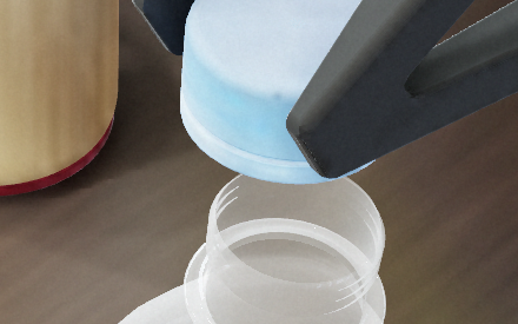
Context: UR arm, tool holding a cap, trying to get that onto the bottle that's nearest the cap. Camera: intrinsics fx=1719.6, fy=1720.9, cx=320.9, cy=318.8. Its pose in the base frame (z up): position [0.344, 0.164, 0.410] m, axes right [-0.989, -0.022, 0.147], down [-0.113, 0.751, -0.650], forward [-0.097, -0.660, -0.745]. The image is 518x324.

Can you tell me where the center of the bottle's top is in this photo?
[299, 222]
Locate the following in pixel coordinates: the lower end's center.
[287, 114]
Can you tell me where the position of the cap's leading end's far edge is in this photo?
[300, 50]
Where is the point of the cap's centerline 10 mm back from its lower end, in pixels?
[294, 58]
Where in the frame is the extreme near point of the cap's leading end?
[273, 184]
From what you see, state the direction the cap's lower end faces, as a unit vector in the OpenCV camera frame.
[-0.10, 0.69, 0.71]
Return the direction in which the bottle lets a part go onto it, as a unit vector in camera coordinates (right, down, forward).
[-0.15, 0.65, 0.75]
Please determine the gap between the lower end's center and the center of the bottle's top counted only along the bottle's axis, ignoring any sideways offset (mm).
20 mm
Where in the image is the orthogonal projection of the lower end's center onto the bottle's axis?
[318, 124]
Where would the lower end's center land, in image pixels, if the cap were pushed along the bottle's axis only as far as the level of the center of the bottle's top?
[270, 213]
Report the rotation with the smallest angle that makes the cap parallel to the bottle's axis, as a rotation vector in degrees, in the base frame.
[-3, -3, 0]
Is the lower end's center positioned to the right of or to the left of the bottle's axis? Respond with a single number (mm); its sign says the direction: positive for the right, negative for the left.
-5
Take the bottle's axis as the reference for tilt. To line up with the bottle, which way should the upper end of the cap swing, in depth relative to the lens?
Toward the lens
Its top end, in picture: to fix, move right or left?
right
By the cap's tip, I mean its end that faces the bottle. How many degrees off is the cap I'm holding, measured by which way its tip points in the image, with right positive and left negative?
3°
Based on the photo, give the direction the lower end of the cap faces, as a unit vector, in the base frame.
[-0.05, 0.05, -1.00]
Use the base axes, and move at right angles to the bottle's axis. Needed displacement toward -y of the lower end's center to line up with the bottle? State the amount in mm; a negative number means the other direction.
-1
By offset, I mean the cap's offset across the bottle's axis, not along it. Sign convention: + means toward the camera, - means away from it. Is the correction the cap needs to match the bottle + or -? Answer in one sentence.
The correction is +.
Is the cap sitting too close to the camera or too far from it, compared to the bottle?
Too far
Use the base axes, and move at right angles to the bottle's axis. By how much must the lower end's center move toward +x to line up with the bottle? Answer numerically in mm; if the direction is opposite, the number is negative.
-4
